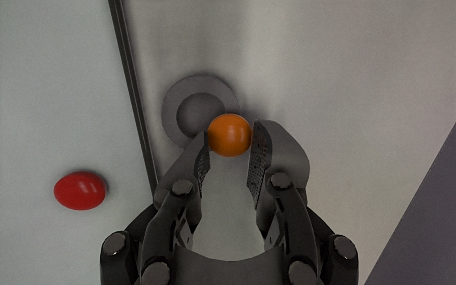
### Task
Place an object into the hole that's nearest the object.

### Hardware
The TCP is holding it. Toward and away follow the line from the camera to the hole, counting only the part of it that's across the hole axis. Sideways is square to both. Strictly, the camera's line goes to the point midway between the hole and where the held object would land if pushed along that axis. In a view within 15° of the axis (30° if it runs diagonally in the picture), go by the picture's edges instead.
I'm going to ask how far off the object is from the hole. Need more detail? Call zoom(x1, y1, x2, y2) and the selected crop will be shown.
zoom(120, 40, 300, 220)
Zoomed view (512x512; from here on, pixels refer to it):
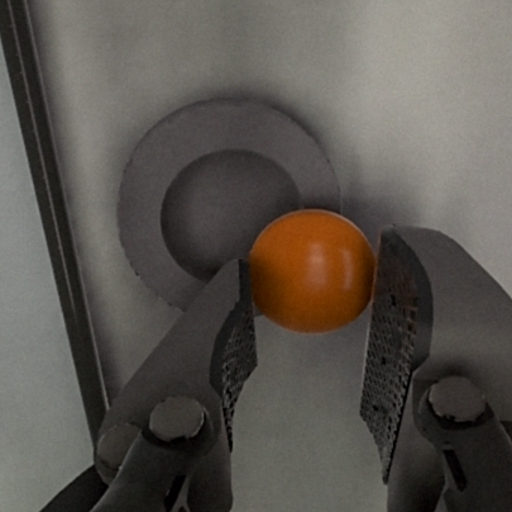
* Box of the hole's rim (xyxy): [160, 149, 304, 287]
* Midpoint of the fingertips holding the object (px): (311, 269)

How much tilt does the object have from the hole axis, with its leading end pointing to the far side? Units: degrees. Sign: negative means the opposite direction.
6

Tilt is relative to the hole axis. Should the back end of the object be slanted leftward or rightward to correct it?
It should be slanted rightward.

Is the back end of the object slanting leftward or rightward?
It slants leftward.
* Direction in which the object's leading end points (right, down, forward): [0.00, -0.41, 0.91]
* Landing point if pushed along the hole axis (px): (305, 257)
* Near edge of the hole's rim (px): (201, 156)
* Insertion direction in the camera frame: [-0.22, -0.42, 0.88]
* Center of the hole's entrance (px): (234, 221)
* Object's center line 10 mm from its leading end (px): (311, 283)

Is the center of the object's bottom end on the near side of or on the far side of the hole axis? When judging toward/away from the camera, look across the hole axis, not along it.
Far side
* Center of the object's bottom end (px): (311, 266)
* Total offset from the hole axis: 20.2 mm
